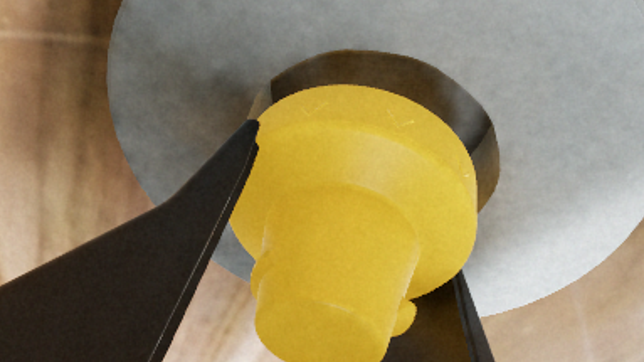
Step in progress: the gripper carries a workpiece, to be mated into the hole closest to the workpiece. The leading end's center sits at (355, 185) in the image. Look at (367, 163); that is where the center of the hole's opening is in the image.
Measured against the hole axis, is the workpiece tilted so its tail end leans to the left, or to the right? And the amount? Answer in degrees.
left, 1 degree
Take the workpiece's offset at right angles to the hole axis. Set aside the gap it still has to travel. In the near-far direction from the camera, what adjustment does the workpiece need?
Move it nearer the camera.
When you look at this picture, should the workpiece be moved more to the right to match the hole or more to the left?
right
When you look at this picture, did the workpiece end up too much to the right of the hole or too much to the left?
left
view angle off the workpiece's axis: 43 degrees
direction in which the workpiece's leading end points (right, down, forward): [0.19, -0.63, 0.75]
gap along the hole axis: 1.7 mm
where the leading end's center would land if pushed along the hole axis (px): (356, 178)
